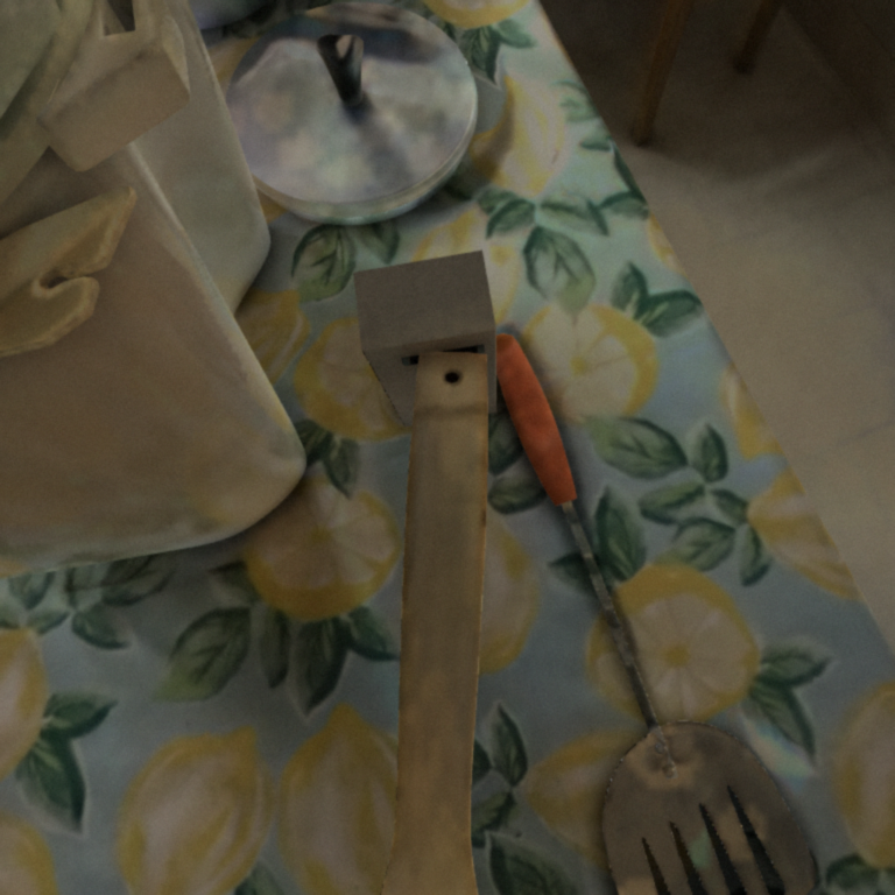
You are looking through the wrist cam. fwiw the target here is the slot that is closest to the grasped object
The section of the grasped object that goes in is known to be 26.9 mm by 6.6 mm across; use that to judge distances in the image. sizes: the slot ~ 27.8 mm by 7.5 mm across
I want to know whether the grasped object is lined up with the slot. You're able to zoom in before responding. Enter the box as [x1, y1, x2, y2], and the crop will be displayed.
[300, 260, 610, 570]
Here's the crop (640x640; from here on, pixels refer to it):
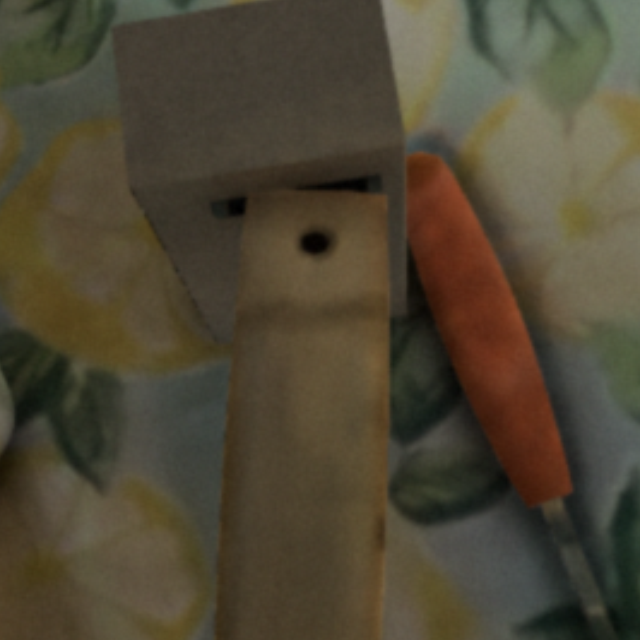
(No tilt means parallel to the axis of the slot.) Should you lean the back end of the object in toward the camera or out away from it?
away
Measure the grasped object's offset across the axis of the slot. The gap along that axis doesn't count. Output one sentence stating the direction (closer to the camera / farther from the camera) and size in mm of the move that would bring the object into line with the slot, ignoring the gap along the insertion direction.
Move it 5.0 mm farther from the camera.
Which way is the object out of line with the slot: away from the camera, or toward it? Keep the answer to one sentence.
It is out of line toward the camera.
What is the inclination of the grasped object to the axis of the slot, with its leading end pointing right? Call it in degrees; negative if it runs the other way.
8
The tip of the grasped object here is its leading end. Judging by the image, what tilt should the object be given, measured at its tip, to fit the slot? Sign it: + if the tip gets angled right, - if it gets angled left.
-8°
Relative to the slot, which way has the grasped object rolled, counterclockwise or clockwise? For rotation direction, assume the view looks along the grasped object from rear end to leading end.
clockwise
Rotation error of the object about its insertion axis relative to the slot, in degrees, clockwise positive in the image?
+5
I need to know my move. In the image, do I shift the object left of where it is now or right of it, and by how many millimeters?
Left of it, 3.5 mm
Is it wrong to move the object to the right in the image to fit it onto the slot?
Yes
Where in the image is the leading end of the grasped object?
(315, 198)
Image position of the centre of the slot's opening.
(296, 197)
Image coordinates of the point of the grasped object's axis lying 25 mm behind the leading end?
(311, 307)
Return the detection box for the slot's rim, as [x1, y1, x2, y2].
[224, 178, 368, 214]
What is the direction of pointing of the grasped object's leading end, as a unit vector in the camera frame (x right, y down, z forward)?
[0.03, -0.86, 0.51]
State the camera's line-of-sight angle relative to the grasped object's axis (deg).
50
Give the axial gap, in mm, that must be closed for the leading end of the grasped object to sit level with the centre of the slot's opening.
2.8 mm
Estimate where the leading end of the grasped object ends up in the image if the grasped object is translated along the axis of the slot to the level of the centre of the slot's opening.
(313, 184)
